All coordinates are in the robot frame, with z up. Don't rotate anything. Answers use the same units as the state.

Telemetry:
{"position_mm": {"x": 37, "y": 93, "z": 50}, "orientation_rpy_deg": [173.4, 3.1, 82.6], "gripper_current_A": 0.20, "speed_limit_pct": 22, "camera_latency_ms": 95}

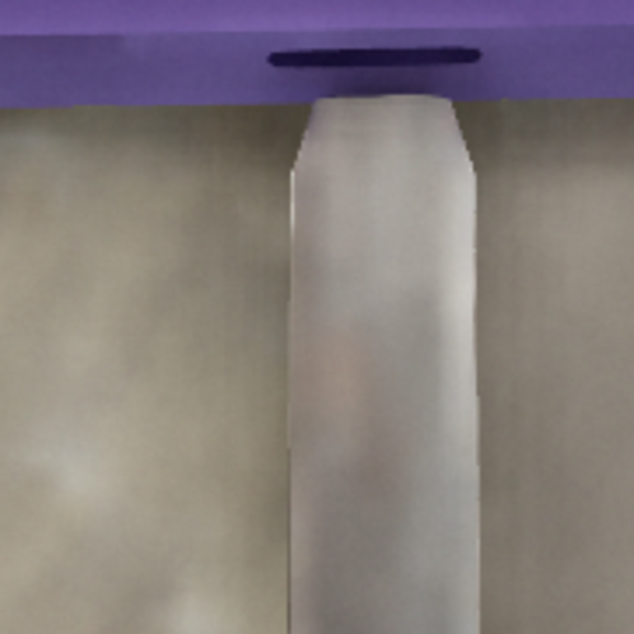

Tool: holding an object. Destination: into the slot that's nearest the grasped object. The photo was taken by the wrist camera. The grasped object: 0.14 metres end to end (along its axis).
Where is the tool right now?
{"x": 37, "y": 93, "z": 50}
